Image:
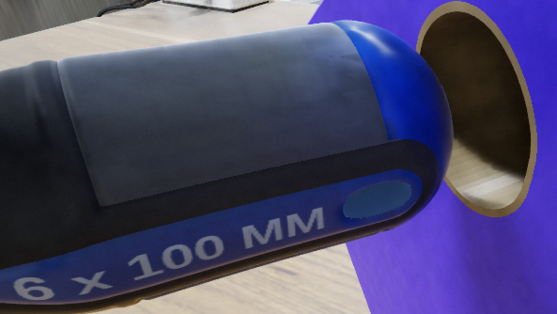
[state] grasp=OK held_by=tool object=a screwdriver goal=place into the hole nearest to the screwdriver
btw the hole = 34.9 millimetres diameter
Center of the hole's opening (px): [467, 116]
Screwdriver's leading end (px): [435, 115]
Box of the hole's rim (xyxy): [417, 11, 530, 209]
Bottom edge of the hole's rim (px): [493, 210]
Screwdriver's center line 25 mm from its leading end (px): [295, 145]
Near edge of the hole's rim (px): [525, 100]
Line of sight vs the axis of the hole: 59°
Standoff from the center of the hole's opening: 6.6 mm
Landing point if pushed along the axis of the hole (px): [466, 105]
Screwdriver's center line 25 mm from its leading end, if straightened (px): [299, 155]

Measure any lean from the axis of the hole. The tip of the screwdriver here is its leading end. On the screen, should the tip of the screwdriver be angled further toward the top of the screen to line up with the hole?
Yes

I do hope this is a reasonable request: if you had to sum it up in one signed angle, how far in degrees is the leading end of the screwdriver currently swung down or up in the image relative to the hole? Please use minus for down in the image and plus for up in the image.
-4°

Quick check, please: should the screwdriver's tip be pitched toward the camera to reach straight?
No

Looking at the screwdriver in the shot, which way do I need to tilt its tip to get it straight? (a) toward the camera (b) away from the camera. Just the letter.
b

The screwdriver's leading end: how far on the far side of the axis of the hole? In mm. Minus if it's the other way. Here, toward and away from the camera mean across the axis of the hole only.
-0.5

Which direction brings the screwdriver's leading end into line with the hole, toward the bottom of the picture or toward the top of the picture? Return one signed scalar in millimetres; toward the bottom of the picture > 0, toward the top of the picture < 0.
1.8

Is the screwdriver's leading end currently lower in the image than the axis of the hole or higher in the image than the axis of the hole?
Higher
